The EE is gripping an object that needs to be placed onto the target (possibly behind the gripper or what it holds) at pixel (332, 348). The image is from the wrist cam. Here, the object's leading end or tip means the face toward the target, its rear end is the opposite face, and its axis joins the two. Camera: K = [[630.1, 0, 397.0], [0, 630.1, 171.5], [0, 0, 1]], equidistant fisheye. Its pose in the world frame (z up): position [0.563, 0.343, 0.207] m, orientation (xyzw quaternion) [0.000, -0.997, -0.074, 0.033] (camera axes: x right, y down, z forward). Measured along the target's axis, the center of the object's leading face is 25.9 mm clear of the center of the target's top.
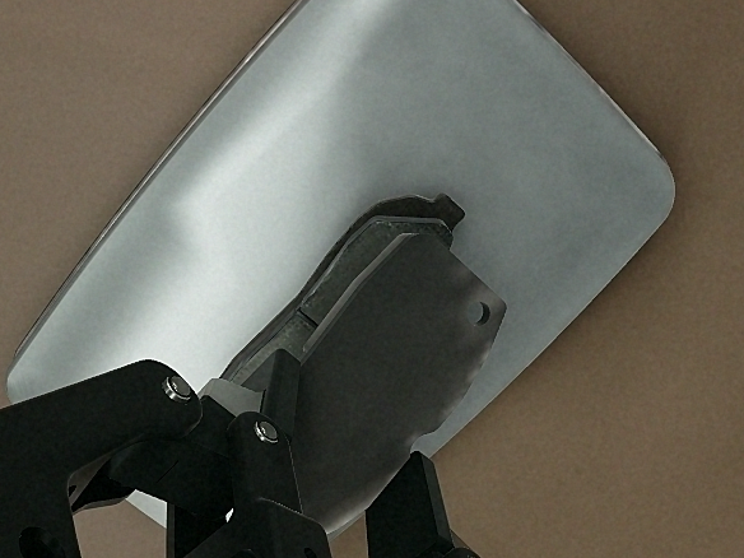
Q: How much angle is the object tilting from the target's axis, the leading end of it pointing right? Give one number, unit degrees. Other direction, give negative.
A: -11

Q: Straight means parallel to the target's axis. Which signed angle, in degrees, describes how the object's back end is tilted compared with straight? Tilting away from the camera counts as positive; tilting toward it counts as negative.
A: -14°

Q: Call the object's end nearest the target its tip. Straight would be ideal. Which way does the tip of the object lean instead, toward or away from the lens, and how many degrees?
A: Away from the lens, 14°

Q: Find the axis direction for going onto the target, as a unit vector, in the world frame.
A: [0.00, 0.00, -1.00]

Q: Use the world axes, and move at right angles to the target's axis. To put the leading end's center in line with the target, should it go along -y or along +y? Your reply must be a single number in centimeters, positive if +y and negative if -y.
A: 0.47

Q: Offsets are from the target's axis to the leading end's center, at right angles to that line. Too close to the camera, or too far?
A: Too close.

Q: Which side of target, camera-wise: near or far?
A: Near.

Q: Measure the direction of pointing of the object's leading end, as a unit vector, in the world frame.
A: [0.22, 0.22, -0.95]
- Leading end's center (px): [331, 372]
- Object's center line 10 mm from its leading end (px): [338, 381]
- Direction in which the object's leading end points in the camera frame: [-0.28, 0.08, 0.96]
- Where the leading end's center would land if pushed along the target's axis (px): [333, 334]
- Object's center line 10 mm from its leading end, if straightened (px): [329, 389]
